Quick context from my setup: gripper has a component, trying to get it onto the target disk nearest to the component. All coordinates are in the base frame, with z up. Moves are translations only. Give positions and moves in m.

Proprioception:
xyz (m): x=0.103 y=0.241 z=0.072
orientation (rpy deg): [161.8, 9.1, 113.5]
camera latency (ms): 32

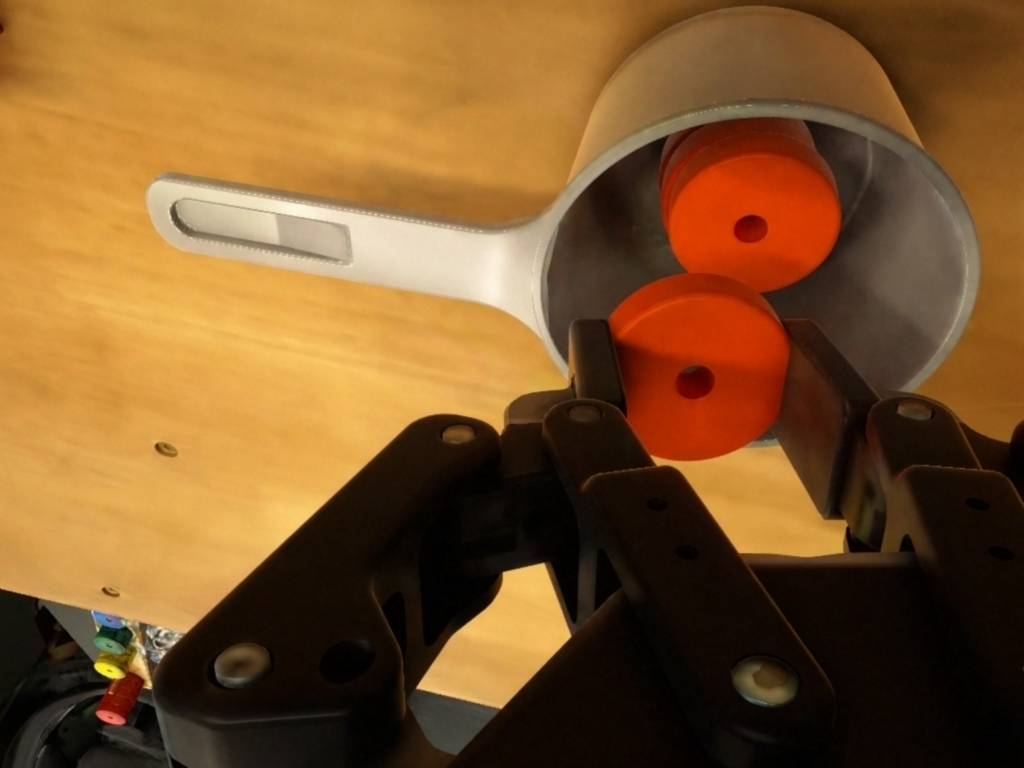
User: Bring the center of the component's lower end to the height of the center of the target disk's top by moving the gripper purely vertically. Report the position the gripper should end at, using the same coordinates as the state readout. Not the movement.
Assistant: x=0.103 y=0.241 z=0.034

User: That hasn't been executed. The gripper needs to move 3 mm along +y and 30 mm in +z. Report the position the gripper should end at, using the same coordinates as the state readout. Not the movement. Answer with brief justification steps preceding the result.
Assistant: Now at x=0.103 y=0.241 z=0.072
Move by x=0.000 y=0.003 z=0.030
x: 0.103 + 0.000 = 0.103
y: 0.241 + 0.003 = 0.244
z: 0.072 + 0.030 = 0.102
=> x=0.103 y=0.244 z=0.102

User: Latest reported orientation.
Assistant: [161.8, 9.1, 113.5]
